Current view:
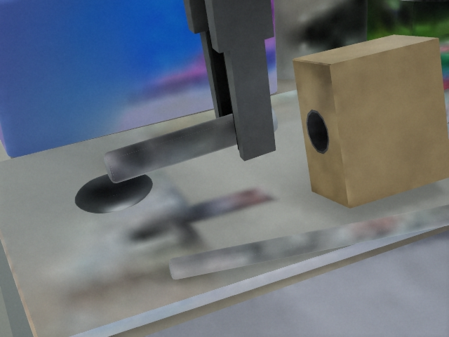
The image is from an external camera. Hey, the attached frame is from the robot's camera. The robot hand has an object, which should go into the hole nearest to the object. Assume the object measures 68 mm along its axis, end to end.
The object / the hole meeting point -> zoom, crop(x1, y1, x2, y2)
crop(150, 10, 350, 210)
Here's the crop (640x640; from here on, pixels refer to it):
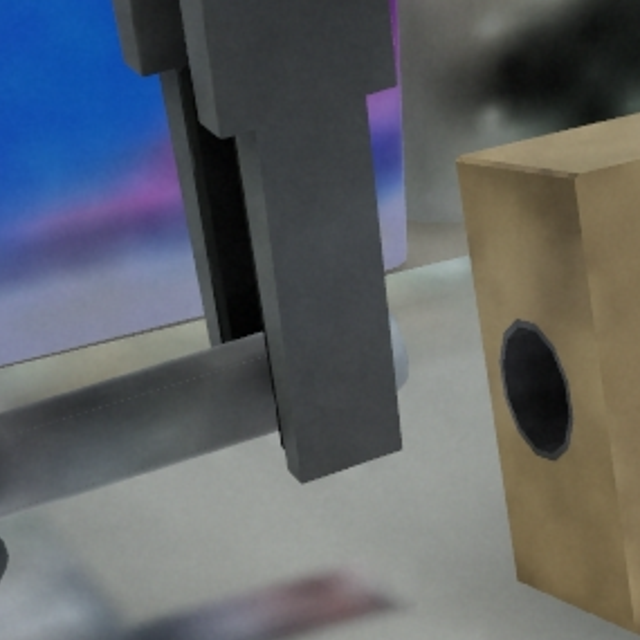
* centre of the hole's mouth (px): (535, 390)
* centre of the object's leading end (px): (391, 343)
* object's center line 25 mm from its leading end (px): (203, 402)
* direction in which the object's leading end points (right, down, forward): [0.91, -0.30, 0.28]
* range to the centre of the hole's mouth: 33.0 cm
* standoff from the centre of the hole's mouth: 18 mm
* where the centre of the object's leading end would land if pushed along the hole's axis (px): (521, 309)
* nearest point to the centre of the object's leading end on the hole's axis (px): (406, 425)
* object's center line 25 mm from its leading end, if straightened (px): (203, 392)
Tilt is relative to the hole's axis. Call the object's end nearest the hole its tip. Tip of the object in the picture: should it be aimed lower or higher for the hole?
lower
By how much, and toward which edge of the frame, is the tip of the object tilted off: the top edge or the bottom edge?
3° toward the top edge
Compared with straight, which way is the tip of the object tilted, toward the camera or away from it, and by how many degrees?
Toward the camera, 3°
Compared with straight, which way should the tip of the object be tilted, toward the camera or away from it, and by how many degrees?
Away from the camera, 3°
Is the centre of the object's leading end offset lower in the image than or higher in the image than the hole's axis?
higher
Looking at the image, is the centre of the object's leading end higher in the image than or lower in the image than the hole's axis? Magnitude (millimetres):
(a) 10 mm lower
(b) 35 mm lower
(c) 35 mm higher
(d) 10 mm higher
d
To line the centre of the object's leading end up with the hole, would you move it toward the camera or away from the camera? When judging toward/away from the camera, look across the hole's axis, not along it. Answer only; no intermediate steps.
away
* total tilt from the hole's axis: 4 degrees
